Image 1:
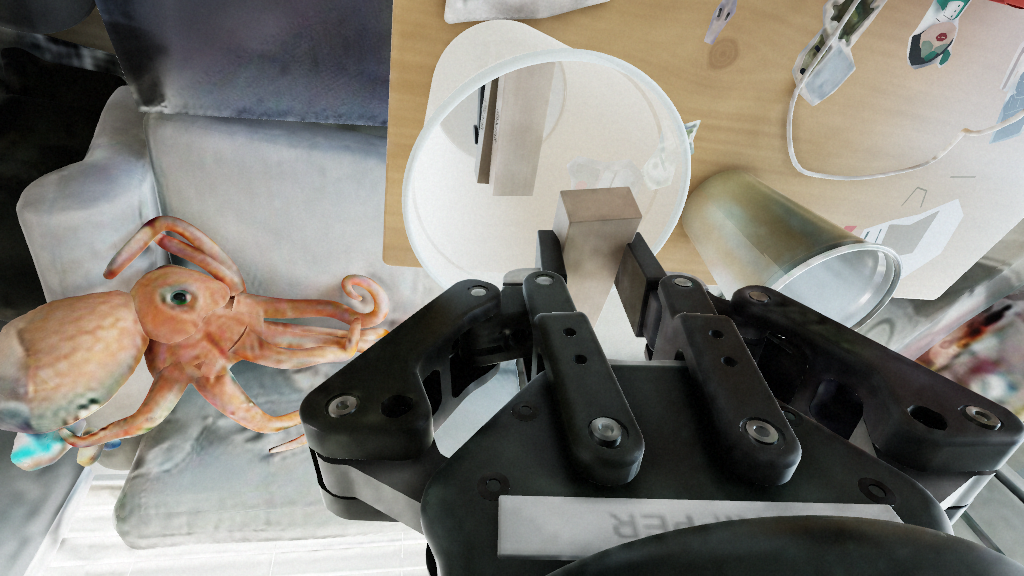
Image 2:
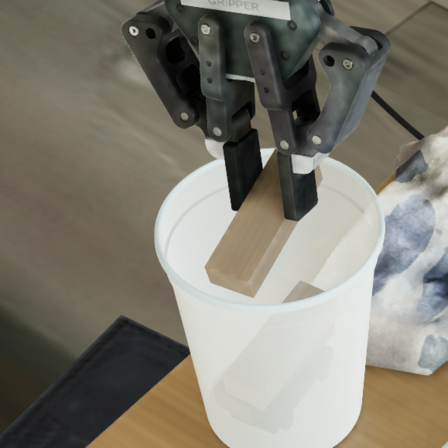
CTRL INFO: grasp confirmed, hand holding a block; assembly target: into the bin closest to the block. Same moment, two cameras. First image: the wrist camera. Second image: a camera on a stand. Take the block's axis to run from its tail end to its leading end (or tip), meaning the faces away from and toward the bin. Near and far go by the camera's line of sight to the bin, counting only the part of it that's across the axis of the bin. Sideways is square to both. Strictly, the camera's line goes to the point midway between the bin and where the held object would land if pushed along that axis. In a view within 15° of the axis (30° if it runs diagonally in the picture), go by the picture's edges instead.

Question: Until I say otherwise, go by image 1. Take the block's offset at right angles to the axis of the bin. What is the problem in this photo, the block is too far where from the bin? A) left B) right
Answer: B
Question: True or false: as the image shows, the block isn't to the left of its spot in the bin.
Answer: True
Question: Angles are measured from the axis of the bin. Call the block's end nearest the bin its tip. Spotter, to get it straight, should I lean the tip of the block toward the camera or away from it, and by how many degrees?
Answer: Away from the camera, 13°
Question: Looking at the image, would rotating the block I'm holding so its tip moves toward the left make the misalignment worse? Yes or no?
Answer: No
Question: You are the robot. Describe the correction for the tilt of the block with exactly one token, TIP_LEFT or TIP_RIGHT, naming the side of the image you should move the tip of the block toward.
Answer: TIP_LEFT
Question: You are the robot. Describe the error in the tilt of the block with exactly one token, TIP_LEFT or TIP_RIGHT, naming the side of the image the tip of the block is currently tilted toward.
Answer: TIP_RIGHT
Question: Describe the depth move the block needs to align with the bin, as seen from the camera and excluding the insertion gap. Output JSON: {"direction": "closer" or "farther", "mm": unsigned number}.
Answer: {"direction": "closer", "mm": 16.8}
